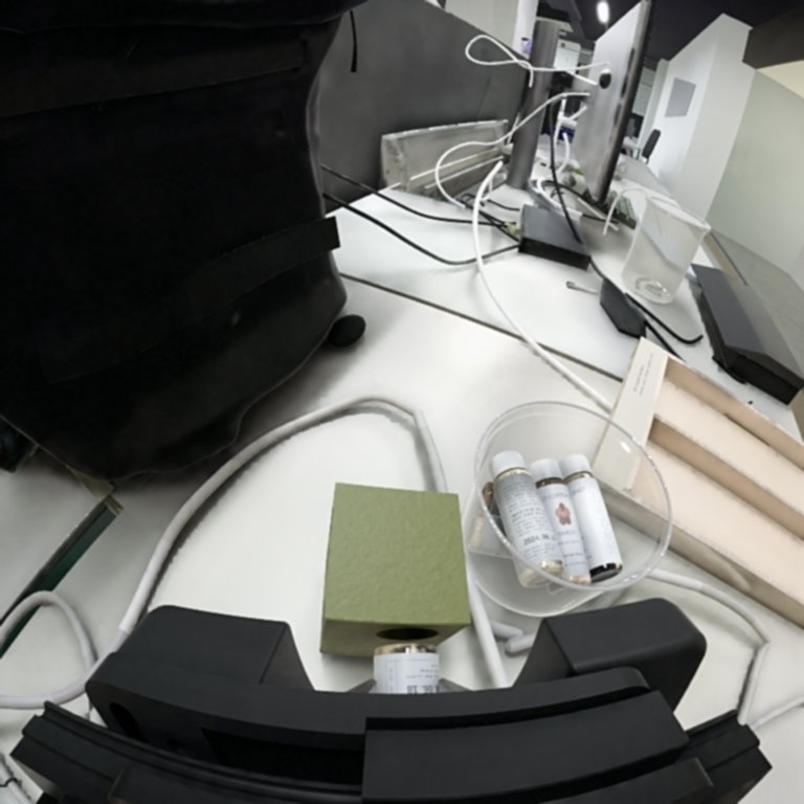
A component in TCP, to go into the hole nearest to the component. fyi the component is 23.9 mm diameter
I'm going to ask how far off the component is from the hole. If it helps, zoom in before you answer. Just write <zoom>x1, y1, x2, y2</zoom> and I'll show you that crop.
<zoom>350, 570, 500, 720</zoom>
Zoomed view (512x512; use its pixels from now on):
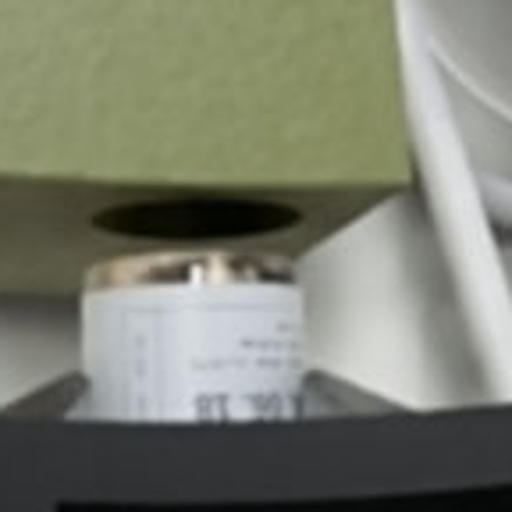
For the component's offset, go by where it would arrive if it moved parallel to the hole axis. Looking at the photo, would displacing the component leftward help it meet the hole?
No
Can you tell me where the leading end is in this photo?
(190, 263)
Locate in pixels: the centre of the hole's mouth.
(196, 221)
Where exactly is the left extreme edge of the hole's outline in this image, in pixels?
(88, 222)
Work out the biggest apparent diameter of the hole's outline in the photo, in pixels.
215
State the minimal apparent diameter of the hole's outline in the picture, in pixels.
41
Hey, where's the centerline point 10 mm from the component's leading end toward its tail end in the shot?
(193, 348)
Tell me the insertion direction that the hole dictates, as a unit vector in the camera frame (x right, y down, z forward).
[-0.02, -0.72, 0.70]
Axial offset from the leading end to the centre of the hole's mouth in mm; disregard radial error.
6 mm
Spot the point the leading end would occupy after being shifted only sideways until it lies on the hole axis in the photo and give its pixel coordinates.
(197, 268)
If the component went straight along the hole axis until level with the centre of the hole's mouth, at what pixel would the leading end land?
(189, 215)
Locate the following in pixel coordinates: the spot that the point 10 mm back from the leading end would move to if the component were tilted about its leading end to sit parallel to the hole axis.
(192, 348)
